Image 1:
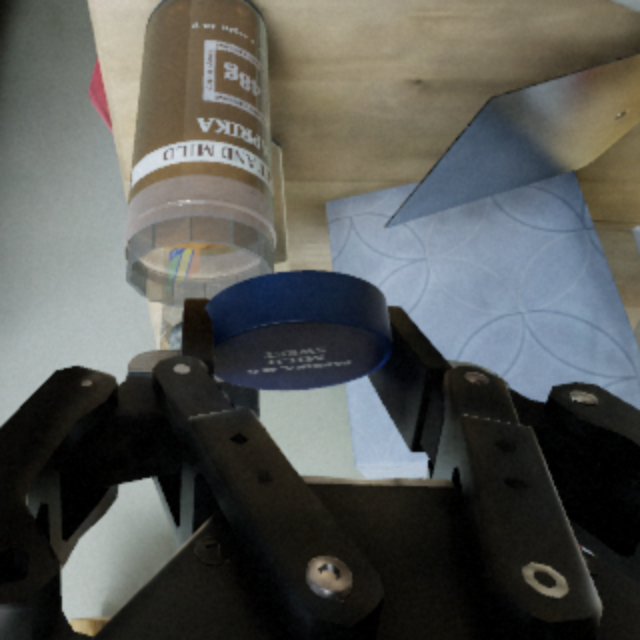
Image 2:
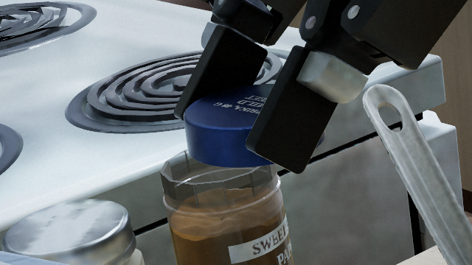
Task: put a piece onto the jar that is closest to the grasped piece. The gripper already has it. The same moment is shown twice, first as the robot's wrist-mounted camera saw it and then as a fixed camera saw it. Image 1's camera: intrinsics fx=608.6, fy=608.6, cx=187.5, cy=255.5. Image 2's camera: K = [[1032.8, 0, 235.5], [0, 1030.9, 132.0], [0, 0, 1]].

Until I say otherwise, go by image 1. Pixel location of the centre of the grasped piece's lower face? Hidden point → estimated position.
(292, 314)

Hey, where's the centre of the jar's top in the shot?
(199, 278)

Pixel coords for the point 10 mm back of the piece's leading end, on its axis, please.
(296, 349)

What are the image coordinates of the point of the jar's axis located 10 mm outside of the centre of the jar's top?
(198, 310)

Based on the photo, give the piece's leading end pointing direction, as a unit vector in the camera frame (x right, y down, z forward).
[0.00, -0.85, 0.52]

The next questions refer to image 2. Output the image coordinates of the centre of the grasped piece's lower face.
(256, 140)

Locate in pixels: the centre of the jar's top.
(216, 160)

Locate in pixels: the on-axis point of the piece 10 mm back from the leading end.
(253, 114)

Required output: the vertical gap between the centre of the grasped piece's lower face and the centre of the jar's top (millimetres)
12.6

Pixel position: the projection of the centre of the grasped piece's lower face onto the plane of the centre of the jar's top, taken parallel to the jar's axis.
(262, 173)

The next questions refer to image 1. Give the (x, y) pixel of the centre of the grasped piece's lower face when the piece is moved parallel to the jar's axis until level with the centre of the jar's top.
(289, 273)

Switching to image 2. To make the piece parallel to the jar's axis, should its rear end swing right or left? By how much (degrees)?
2° left

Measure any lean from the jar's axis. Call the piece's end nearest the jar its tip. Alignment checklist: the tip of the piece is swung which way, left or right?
left

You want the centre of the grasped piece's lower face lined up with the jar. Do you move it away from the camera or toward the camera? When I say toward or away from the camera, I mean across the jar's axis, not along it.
Away

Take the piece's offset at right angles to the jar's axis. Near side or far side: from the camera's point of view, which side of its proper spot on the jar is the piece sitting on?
Near side

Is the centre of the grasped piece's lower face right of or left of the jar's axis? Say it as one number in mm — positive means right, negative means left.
15.5

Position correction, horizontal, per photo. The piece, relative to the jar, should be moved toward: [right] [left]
Left
